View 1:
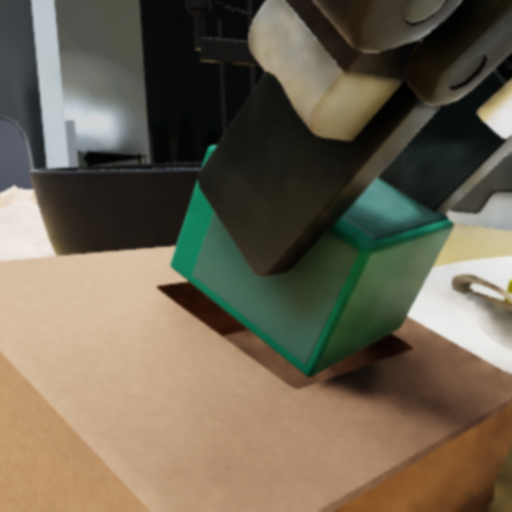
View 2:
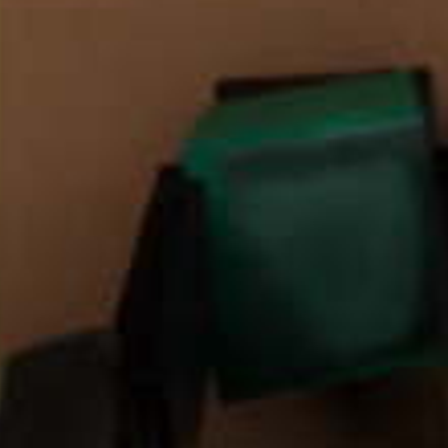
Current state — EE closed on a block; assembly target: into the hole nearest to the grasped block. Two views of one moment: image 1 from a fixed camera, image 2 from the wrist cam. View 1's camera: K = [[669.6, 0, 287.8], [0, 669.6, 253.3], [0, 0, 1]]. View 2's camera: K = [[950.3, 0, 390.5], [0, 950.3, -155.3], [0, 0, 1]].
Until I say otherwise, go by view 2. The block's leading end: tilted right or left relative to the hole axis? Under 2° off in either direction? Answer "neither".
neither
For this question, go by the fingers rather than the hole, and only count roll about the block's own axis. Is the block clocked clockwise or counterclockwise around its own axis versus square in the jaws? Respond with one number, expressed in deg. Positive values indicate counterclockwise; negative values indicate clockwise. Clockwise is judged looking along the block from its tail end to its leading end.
5.4
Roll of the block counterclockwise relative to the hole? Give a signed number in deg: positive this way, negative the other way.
6.7
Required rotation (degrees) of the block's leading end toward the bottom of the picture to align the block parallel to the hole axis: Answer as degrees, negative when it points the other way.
8.6
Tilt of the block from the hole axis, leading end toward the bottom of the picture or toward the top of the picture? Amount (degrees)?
Up, 8.6°
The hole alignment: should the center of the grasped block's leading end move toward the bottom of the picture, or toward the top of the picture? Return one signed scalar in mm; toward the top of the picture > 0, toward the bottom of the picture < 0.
-0.4
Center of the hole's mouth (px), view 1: (287, 317)
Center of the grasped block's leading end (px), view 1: (289, 299)
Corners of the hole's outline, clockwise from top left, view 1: (153, 286), (281, 268), (415, 348), (295, 390)
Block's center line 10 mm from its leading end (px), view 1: (307, 256)
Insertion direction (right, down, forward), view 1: [-0.26, 0.91, 0.32]
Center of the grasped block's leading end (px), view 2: (326, 193)
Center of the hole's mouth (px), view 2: (329, 191)
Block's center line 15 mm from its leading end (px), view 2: (323, 226)
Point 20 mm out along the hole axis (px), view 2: (329, 214)
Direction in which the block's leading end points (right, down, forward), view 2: [-0.04, 0.04, 1.00]
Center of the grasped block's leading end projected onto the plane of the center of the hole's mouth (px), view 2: (326, 189)
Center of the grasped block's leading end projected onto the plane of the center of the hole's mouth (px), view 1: (284, 317)
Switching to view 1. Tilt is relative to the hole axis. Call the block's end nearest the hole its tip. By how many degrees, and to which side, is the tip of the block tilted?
6.0° to the left
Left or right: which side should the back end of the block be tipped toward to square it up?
Left
